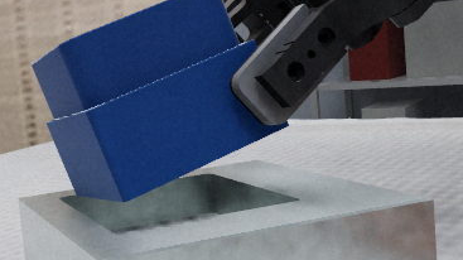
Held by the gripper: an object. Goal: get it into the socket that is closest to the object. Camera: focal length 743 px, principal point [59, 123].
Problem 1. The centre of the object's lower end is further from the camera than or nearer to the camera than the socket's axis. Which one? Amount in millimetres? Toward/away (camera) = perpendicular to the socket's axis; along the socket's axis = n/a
Nearer, 3 mm
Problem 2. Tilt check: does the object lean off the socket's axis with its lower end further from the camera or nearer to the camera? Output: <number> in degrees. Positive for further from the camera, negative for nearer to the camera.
-1
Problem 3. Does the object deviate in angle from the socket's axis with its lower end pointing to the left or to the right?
Right
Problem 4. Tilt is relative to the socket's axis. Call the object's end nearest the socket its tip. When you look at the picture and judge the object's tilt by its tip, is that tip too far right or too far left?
The tip is too far right.
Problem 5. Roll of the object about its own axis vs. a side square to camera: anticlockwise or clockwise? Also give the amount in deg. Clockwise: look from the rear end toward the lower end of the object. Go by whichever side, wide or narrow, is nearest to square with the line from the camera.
Anticlockwise, 20°
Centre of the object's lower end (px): [174, 163]
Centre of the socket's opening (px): [169, 198]
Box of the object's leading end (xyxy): [75, 124, 292, 202]
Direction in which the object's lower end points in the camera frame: [0.39, 0.92, 0.03]
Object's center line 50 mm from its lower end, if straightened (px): [161, 26]
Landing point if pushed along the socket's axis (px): [177, 199]
